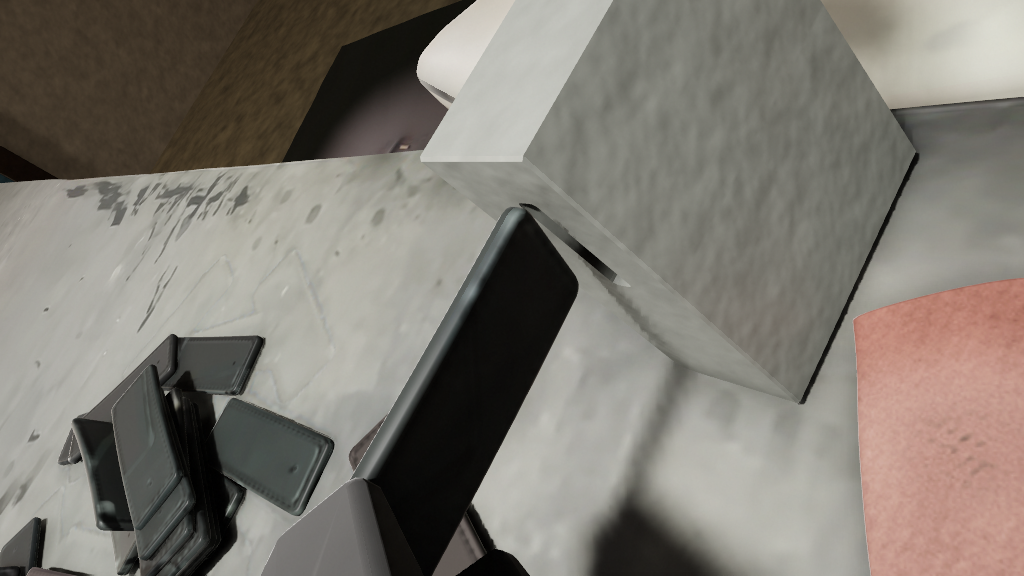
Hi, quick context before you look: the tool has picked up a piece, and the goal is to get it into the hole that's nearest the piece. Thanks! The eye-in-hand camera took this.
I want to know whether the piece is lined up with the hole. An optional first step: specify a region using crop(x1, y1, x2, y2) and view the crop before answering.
crop(310, 6, 880, 576)
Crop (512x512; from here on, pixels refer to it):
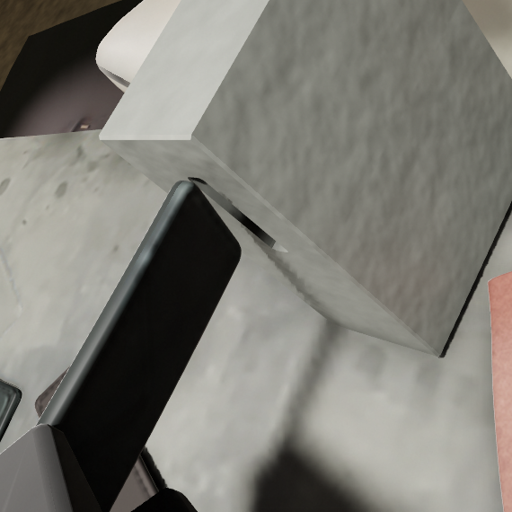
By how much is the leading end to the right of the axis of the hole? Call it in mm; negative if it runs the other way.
-3.7
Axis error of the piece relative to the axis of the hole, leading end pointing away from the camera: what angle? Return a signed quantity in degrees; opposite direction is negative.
+5
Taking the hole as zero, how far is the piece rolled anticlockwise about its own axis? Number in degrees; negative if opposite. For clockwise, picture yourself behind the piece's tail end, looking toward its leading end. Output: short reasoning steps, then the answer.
Across its leading end, its midline runs from (207, 211) to (222, 215)
Matched to the hole, that would run from (209, 213) to (221, 214)
So it's rolled about 19° clockwise
Final answer: -19
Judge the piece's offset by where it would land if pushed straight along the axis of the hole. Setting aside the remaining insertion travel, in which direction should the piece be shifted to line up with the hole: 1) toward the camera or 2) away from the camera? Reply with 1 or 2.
2
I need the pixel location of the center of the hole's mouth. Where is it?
(239, 216)
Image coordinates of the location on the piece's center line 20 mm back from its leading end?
(153, 324)
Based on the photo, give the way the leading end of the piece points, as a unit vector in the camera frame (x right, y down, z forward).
[0.47, -0.84, 0.27]
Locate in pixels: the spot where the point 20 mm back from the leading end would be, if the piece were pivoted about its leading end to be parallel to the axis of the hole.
(152, 325)
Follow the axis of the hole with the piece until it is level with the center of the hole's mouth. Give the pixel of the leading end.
(223, 199)
